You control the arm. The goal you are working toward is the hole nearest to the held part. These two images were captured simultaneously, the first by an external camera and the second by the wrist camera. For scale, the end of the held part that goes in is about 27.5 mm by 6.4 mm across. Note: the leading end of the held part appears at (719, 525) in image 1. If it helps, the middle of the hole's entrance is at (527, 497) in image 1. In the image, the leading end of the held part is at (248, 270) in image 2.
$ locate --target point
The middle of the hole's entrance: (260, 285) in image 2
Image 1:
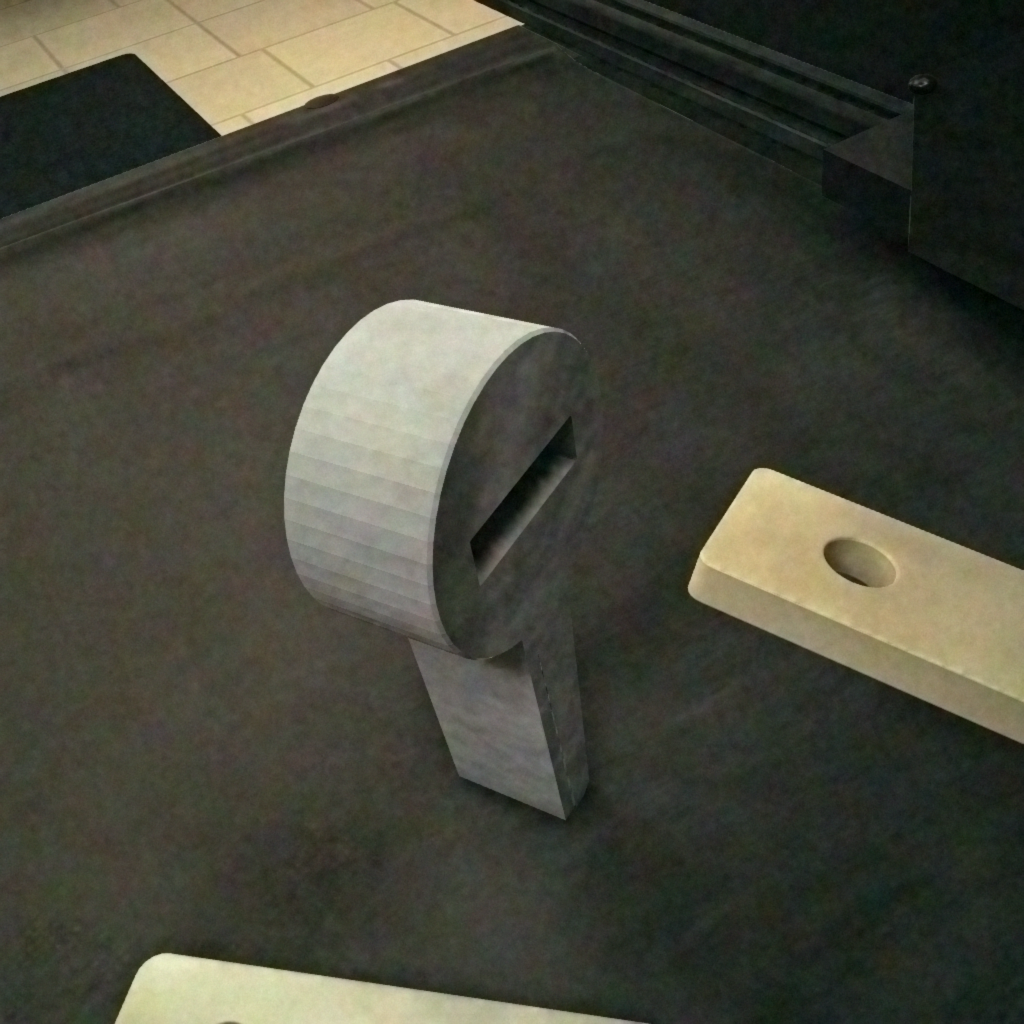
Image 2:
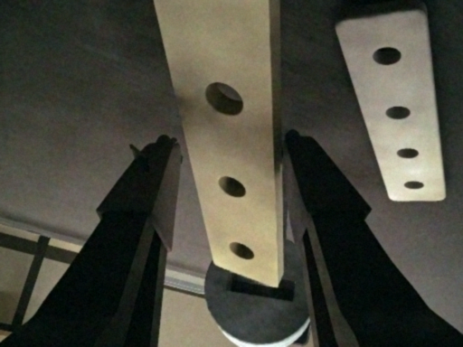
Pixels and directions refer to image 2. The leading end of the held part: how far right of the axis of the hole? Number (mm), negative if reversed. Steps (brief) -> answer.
Leading end at (248, 270), hole at (260, 285)
Gap along the axis ≈ 29.0 mm
Pushed straight in, it lands at (252, 287)
Its miss has a component of 8.1 px left
Scale that way ≈ 2.25 px/mm
Offset = 8.1 / 2.25 = 3.6 mm
Answer: -3.6

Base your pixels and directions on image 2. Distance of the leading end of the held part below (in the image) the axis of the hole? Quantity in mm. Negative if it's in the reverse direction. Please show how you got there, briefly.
Leading end at (248, 270), hole at (260, 285)
Gap along the axis ≈ 29.0 mm
Pushed straight in, it lands at (252, 287)
Its miss has a component of 1.6 px down in the image
Scale that way ≈ 2.24 px/mm
Offset = 1.6 / 2.24 = 0.7 mm
Answer: 0.7

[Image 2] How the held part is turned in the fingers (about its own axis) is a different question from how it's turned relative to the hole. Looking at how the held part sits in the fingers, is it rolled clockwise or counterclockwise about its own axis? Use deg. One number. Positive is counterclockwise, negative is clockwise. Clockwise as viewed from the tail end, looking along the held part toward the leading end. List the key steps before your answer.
Across its leading end, its midline runs from (218, 259) to (280, 281)
Square in the fingers, that would run from (215, 272) to (282, 268)
So it's rolled about 25° clockwise
Answer: -25

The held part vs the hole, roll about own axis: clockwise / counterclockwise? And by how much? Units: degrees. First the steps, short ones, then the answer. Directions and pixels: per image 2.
Across its leading end, its midline runs from (218, 259) to (280, 281)
Matched to the hole, that would run from (216, 266) to (282, 275)
So it's rolled about 13° clockwise
Answer: 13 degrees clockwise

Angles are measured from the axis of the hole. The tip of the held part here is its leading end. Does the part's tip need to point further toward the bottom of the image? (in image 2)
No

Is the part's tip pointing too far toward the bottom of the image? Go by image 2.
Yes
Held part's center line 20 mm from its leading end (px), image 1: (858, 584)
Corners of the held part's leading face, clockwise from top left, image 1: (752, 463), (739, 497), (683, 595), (696, 558)
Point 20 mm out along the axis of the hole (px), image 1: (650, 532)
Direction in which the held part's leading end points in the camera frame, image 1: [-0.89, -0.39, 0.24]
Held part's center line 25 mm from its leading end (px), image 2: (245, 235)
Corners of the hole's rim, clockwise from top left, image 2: (229, 270), (295, 281), (292, 301), (225, 290)
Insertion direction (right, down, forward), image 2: [0.08, 0.43, 0.90]
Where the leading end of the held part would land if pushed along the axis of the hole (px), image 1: (537, 476)

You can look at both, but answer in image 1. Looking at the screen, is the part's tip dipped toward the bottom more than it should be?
No

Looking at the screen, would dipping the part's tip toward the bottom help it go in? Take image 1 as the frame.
Yes
